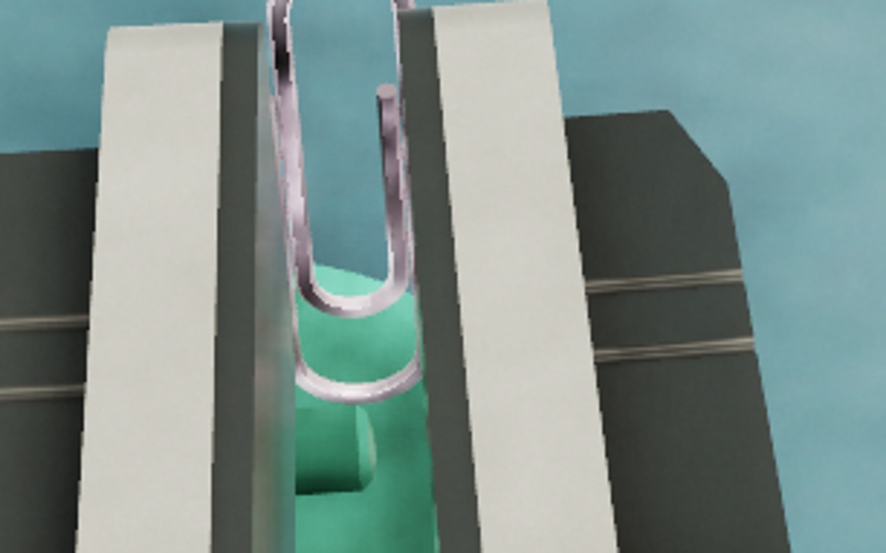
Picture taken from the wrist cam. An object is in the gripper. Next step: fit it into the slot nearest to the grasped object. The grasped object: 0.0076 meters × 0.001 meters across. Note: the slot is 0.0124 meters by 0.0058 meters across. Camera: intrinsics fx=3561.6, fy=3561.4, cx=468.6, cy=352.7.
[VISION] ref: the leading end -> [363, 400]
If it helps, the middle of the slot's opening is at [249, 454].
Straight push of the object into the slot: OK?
No. Shift the object 6 mm left and 2 mm towards the camera. Then slide it straight in.
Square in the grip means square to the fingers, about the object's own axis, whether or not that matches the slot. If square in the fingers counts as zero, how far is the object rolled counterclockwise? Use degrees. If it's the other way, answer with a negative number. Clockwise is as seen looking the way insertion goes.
0.9
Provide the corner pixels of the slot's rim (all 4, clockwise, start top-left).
[123, 420], [371, 402], [378, 489], [125, 508]
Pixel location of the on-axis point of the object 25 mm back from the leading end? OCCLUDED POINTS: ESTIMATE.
[330, 22]
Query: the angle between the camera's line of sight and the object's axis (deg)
42.4 deg
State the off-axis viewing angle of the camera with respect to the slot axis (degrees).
41.7 deg
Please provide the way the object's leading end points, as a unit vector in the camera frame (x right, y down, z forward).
[0.04, 0.68, 0.73]
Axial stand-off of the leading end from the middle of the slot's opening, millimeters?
1 mm
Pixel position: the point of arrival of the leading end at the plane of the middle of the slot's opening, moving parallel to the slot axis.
[364, 419]
